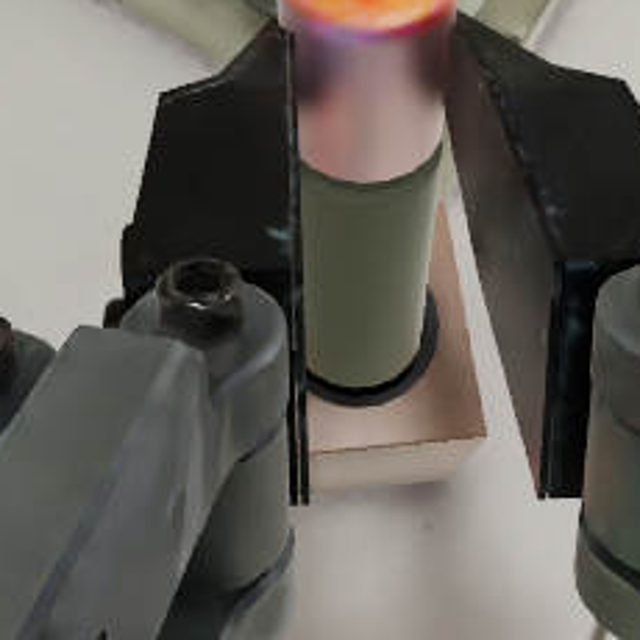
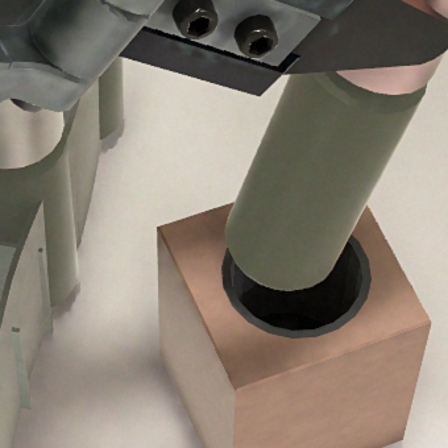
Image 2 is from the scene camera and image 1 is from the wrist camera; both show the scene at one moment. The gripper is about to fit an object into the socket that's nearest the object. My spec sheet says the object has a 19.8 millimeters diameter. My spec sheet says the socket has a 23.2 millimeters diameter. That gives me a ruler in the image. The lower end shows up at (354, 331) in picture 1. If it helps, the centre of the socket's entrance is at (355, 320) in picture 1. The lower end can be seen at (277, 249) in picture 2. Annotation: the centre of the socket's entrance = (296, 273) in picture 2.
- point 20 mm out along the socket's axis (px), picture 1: (363, 284)
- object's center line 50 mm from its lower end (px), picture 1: (362, 120)
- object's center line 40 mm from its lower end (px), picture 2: (352, 94)
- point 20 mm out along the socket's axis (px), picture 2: (303, 209)
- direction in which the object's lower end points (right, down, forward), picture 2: [-0.33, 0.55, 0.77]
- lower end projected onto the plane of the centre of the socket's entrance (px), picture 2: (274, 275)
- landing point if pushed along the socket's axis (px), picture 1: (351, 344)

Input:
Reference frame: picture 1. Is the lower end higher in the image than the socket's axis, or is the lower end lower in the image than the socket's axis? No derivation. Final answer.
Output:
lower

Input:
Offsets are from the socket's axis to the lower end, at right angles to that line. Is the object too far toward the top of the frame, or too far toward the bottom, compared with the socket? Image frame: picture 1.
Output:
Too far toward the bottom

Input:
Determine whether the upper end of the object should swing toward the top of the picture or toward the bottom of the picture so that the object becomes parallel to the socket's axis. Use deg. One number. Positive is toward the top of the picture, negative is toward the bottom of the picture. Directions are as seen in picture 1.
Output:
-15

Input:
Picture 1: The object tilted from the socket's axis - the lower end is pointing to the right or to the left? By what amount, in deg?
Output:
right, 1 deg

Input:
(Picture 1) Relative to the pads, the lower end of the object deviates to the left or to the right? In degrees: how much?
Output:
0 deg
